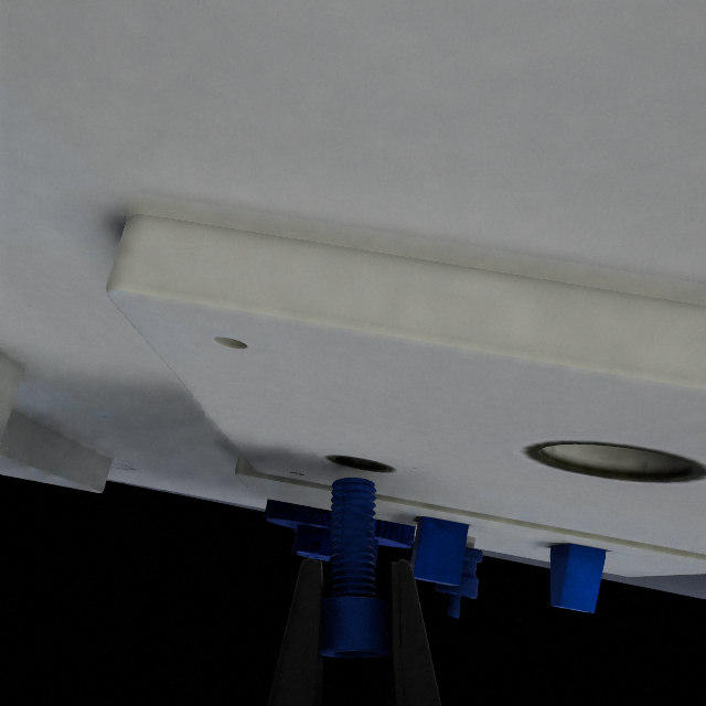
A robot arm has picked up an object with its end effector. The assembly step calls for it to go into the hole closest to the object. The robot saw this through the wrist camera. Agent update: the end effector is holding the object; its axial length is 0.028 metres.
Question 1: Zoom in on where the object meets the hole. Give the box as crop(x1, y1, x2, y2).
crop(230, 440, 460, 670)
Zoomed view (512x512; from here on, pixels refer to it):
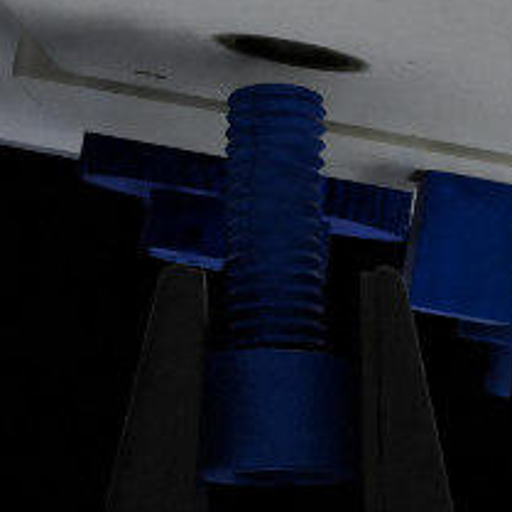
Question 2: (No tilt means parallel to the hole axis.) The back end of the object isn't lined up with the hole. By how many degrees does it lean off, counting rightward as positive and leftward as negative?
+10°
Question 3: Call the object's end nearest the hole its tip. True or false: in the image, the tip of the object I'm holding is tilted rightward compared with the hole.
False
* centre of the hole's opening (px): (290, 53)
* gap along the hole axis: 3.4 mm
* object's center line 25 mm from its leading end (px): (277, 433)
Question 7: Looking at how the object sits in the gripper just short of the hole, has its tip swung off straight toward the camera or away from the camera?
Its tip has swung 11° away from the camera.
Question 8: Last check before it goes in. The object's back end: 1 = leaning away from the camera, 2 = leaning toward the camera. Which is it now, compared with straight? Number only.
2
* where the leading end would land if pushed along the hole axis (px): (284, 56)
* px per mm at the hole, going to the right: 12.7
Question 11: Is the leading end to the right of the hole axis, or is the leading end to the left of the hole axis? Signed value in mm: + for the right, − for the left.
-0.5
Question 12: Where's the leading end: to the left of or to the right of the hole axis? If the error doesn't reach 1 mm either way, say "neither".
neither
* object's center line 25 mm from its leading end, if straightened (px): (216, 429)
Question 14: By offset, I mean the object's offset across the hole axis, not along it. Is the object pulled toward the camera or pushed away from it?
pushed
